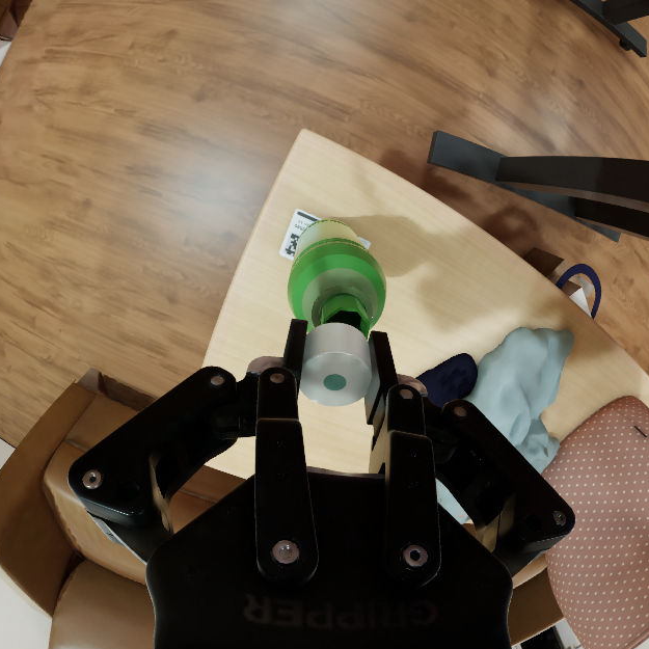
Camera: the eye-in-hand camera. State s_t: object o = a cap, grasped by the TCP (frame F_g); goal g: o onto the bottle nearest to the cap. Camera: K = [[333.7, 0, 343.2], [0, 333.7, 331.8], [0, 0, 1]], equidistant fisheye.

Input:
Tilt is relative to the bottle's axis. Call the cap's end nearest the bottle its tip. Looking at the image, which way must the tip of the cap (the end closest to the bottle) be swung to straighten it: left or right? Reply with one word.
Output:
left
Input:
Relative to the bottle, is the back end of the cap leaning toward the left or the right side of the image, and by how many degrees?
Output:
Toward the left side, 6 degrees
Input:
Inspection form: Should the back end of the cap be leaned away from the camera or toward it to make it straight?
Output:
The back end should be leaned 9° toward the camera.
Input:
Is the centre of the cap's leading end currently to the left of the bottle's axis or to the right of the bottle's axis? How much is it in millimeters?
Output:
Left, 6.6 mm
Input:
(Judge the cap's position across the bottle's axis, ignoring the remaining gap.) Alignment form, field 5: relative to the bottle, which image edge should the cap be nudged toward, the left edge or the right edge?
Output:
Right edge
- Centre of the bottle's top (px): [345, 330]
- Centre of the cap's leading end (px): [335, 349]
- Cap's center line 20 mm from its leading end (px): [334, 381]
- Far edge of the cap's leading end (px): [340, 374]
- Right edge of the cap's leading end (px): [369, 345]
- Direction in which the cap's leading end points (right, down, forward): [-0.01, -0.58, 0.81]
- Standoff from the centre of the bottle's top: 18.7 mm
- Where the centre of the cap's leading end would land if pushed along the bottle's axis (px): [332, 331]
